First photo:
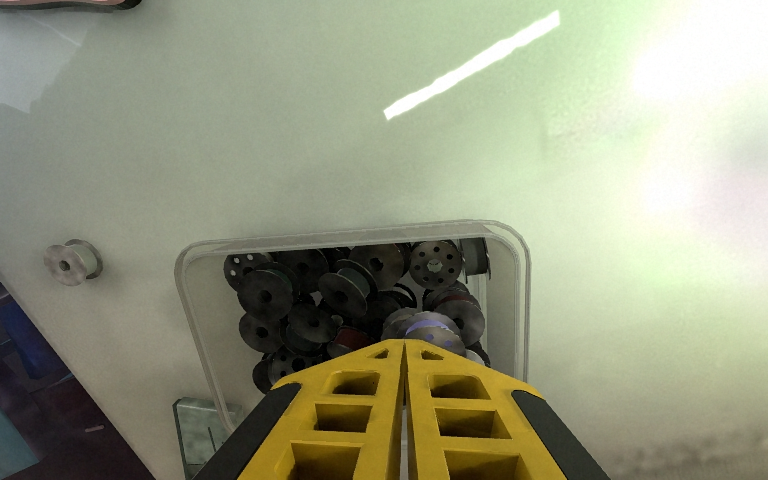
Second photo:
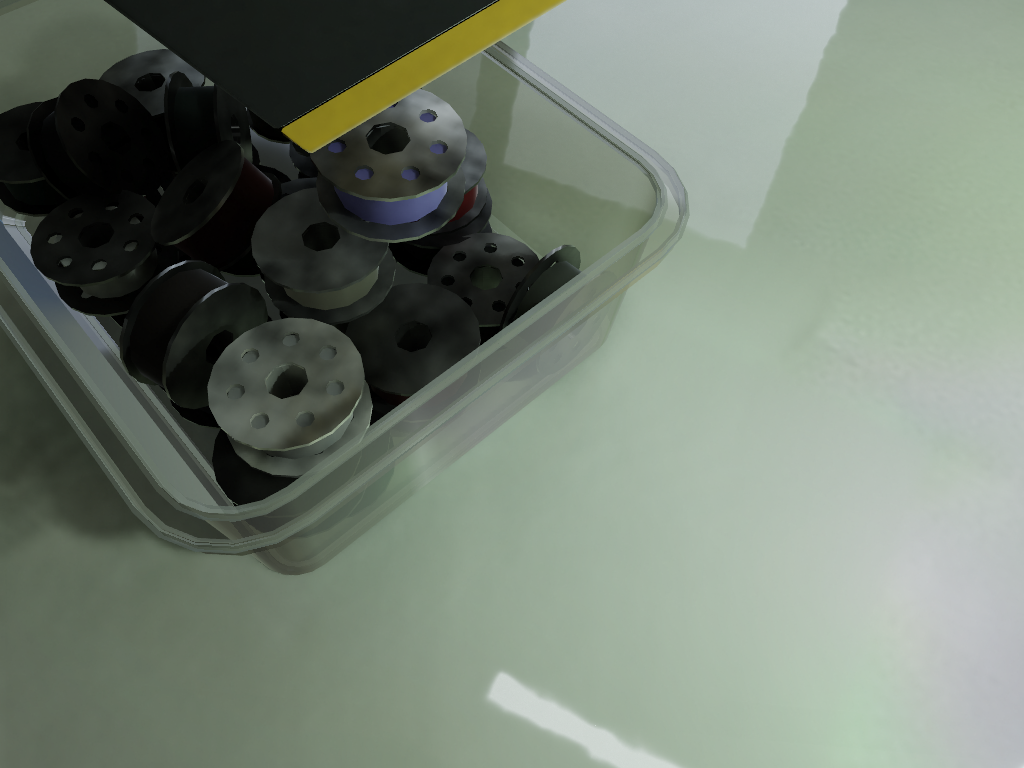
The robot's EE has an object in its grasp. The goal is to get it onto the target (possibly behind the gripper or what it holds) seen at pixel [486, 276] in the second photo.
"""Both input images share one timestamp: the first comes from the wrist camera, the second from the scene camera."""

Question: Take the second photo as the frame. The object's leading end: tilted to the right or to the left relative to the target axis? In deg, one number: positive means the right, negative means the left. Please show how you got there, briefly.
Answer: Leading end at x=391, y=184
10 mm back along its center line: x=387, y=131
If it were straight, that would be at x=383, y=128
The difference has a component of 3.9 px to the right
At about 7.68 px/mm, that's 3.9 / 7.68 = 0.5 mm
Its tail end leans asin(0.5 / 10) = 3° that way, so its leading end points to the left
So: -3
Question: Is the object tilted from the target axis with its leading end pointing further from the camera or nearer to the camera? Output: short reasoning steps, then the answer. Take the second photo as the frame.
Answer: If it were straight, the object would be seen about 46° from end-on
It's seen about 43° from end-on
Its tail end leans 46 - 43 = 3° nearer to the camera, so its leading end points further from the camera
So: further
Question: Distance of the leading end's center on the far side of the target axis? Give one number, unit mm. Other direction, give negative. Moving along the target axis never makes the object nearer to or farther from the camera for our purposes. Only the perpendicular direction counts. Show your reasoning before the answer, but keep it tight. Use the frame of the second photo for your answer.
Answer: The second photo: leading end at x=391, y=184, target at x=486, y=276
The first photo: leading end at x=428, y=340, target at x=434, y=265
Let g be the gap along the axis, d the offset away from the second photo's camera, and s the offset to the right in the second photo
s ≈ -13.7 mm
In the second photo it looks 13.1 mm out along the axis: 0.63 g + 0.77 d + 0.06 s = 13.1
In the first photo it looks 23.7 mm out along the axis: 0.38 g - 0.57 d - 0.73 s = 23.7
Solving: g = 28.4 mm, d = -5.1 mm
So: -5.1
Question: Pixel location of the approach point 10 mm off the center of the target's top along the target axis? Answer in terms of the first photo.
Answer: x=435, y=276
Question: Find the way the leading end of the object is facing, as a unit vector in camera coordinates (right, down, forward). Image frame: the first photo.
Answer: [0.04, -0.29, 0.96]
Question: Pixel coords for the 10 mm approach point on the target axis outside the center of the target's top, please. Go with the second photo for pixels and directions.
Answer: x=485, y=238
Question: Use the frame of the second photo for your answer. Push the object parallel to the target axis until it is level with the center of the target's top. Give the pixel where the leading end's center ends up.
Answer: x=409, y=305
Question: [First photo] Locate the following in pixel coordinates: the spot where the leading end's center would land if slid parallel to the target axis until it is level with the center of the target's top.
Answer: x=427, y=298
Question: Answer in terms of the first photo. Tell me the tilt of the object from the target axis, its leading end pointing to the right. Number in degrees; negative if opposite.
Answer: -4
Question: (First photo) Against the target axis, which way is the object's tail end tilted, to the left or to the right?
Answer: right
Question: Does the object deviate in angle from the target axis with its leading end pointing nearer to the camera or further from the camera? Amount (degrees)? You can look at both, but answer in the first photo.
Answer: further, 1°
